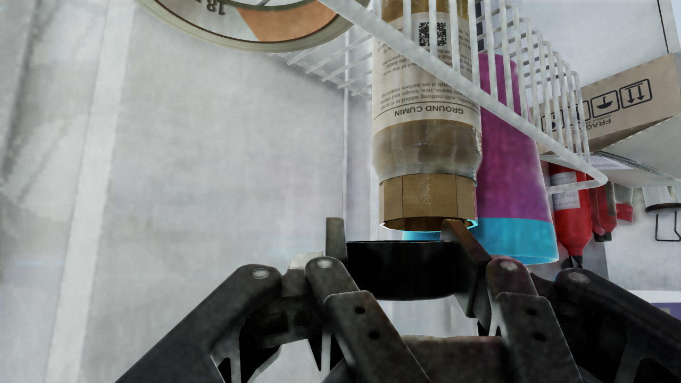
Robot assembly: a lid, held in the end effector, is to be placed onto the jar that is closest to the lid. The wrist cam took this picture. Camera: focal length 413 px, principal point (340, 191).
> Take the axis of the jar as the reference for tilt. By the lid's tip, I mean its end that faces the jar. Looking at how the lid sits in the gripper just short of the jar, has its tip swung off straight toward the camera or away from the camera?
Its tip has swung 8° toward the camera.
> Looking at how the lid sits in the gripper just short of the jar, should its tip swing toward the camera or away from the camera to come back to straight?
Its tip should swing 8° away from the camera.
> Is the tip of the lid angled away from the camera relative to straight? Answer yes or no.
no
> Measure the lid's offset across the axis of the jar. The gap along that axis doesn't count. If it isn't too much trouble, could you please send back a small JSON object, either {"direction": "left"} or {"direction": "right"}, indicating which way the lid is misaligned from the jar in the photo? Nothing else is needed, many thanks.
{"direction": "left"}
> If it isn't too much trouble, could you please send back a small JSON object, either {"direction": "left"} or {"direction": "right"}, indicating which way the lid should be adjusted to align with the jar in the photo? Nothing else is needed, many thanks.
{"direction": "right"}
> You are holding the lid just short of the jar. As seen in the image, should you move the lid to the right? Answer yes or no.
Yes
